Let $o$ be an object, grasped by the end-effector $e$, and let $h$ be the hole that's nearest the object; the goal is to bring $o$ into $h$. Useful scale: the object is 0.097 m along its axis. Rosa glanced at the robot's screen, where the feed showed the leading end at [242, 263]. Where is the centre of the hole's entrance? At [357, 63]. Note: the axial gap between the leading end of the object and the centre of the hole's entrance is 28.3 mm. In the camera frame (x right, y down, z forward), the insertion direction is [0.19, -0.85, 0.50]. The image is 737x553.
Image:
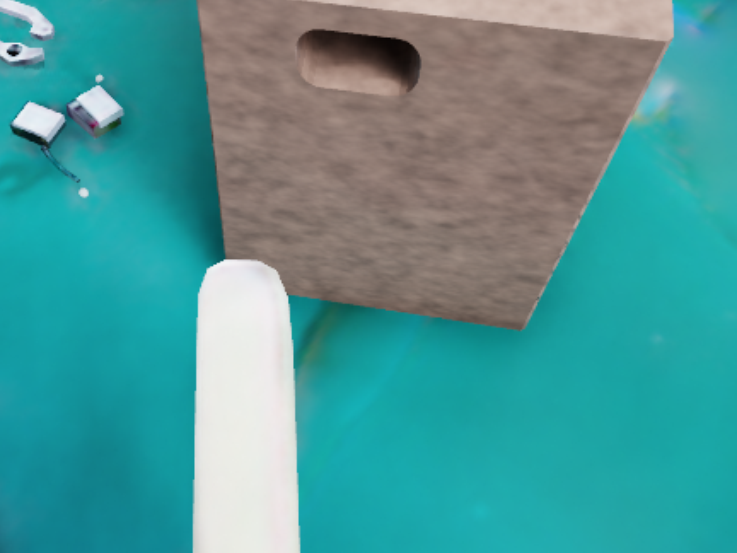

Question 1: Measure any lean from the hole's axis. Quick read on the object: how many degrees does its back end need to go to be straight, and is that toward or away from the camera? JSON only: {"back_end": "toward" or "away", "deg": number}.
{"back_end": "toward", "deg": 10.4}

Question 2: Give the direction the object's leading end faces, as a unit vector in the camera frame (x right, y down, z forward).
[0.00, -0.94, 0.34]

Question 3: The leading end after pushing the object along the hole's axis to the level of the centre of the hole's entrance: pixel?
[284, 65]

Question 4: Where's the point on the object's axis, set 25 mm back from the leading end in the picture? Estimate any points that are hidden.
[242, 498]

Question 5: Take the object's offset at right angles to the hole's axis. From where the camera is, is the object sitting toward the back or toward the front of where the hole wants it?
back

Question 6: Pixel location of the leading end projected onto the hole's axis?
[323, 267]

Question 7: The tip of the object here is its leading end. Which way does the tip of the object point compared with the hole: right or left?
Left

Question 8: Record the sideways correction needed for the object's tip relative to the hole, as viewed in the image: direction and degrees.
Right, 11.1°

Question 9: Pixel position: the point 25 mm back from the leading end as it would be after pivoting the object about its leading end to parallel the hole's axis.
[194, 485]
